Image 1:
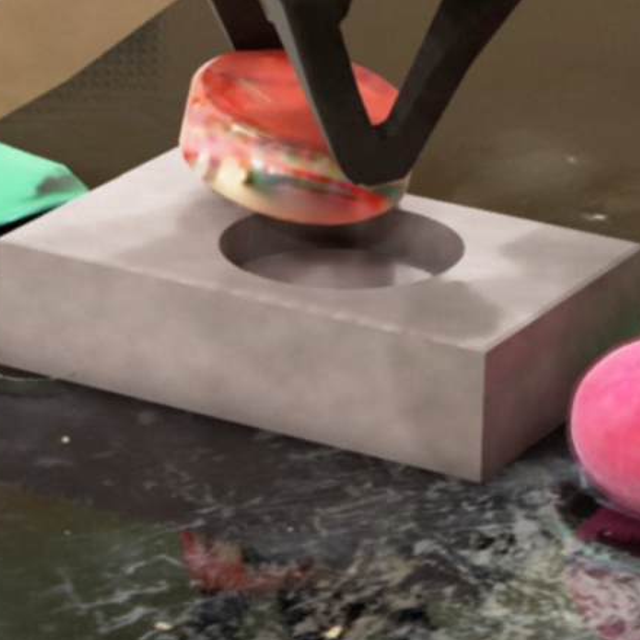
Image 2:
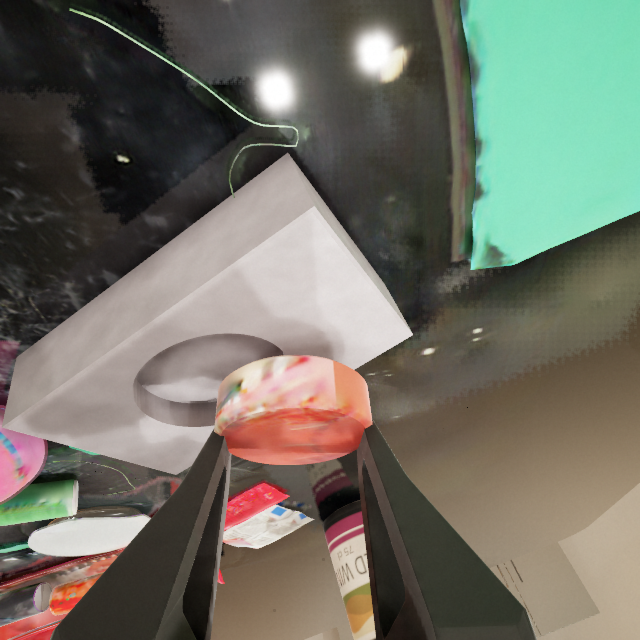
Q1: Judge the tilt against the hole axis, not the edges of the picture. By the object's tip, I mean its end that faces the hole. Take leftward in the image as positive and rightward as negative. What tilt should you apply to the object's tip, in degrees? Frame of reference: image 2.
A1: 13°
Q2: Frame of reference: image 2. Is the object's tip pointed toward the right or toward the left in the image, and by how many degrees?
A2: Toward the right, 13°
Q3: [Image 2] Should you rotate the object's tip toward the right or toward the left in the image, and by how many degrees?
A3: Toward the left, 13°
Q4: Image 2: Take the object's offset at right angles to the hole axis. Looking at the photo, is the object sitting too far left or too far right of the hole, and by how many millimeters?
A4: Too far right, 26 mm
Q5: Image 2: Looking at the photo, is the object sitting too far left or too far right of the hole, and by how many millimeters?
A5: Too far right, 26 mm
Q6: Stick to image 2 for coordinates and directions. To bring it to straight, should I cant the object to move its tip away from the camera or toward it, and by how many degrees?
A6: Tip away from the camera, 5°
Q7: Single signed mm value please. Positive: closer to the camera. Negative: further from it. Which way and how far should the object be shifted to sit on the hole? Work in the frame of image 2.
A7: 2
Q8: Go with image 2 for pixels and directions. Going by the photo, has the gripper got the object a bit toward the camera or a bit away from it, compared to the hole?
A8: A bit away from the camera, 2 mm.
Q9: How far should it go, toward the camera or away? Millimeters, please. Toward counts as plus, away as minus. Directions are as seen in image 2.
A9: +2 mm
